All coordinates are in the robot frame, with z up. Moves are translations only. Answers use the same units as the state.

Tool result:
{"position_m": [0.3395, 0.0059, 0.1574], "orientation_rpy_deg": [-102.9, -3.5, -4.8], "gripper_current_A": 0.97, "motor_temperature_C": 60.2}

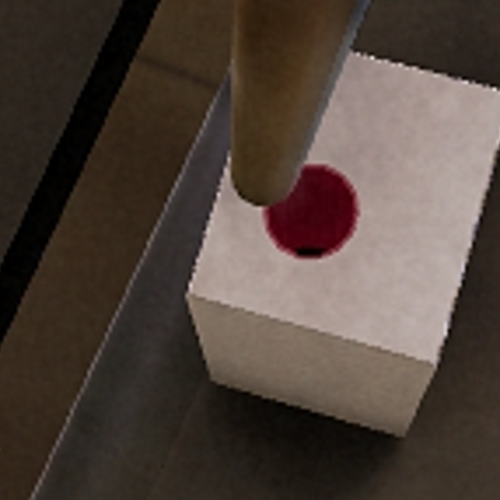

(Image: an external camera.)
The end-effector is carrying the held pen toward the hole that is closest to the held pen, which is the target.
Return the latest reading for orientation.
[-102.9, -3.5, -4.8]
